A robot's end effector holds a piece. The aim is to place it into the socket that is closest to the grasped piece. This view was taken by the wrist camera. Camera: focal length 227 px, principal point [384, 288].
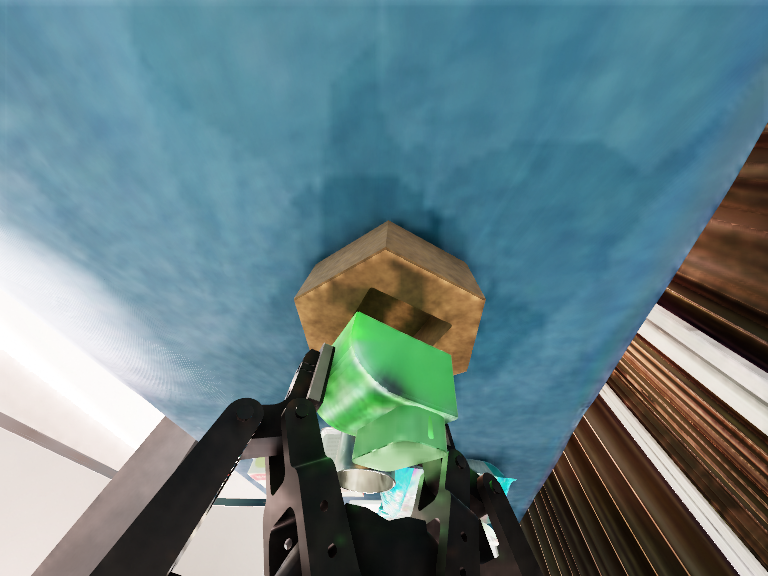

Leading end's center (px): [378, 359]
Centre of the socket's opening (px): [388, 339]
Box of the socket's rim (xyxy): [331, 286, 453, 378]
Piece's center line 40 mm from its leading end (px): [368, 429]
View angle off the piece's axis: 58°
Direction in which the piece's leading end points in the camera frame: [0.11, -0.64, 0.76]
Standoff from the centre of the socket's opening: 22 mm
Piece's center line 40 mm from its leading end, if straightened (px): [372, 425]
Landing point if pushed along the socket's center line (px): [380, 335]
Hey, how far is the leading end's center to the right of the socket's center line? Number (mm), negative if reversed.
-6
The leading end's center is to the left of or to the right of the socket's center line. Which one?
Left
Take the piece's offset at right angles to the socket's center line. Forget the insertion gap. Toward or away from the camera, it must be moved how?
Away from the camera
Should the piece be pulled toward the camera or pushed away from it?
pushed
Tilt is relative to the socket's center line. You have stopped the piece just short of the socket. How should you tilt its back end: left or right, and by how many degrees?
Right, 3°
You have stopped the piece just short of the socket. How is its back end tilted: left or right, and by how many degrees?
Left, 3°
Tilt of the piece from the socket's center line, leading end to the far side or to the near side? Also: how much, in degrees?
Near side, 7°
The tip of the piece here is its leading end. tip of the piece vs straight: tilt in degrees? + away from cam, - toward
-7°
